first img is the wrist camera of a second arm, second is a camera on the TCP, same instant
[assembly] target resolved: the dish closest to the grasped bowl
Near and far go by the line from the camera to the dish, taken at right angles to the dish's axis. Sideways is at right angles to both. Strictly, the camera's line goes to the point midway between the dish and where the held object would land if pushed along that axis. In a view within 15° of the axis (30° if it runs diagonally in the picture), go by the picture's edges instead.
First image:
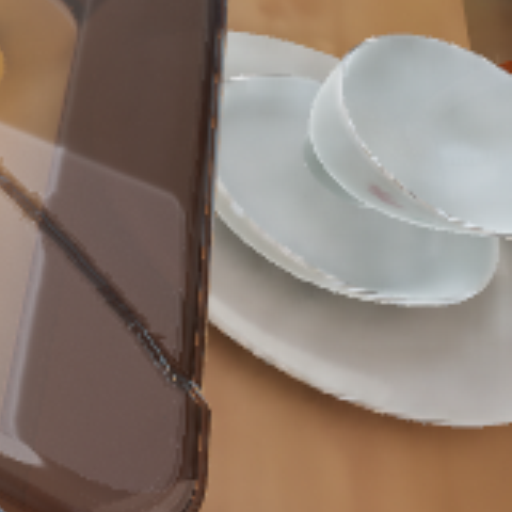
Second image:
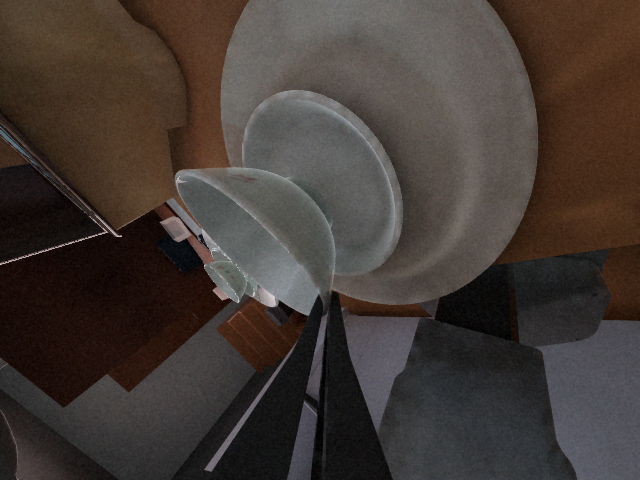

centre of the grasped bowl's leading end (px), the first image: (348, 166)
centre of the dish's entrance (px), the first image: (341, 177)
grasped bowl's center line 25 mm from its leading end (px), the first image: (392, 151)
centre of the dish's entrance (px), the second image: (305, 207)
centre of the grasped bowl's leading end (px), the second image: (305, 206)
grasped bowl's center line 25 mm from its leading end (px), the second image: (284, 226)
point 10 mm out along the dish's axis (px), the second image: (298, 213)
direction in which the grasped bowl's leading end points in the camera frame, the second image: [0.58, -0.65, 0.50]
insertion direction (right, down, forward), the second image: [0.57, -0.56, 0.60]
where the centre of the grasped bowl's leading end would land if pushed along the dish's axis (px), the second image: (309, 204)
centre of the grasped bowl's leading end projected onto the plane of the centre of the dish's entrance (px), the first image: (341, 169)
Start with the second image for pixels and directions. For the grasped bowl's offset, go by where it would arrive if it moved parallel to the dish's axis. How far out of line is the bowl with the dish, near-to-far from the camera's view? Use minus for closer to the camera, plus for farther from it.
-6 mm
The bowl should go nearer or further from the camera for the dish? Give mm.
Further, 6 mm.
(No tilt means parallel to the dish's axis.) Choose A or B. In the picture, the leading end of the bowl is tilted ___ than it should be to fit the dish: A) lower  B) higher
B
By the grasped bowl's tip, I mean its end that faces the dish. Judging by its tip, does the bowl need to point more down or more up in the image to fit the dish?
down
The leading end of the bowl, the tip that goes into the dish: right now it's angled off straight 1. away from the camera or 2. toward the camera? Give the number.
2
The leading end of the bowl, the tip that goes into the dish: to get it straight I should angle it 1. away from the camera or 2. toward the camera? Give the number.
1
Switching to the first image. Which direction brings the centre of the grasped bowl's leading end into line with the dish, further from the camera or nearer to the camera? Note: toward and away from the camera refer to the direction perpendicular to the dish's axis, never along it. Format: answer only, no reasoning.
nearer
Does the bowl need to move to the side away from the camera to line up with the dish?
No
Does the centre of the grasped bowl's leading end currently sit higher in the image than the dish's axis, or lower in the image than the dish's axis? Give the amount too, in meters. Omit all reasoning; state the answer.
higher, 0.004 m
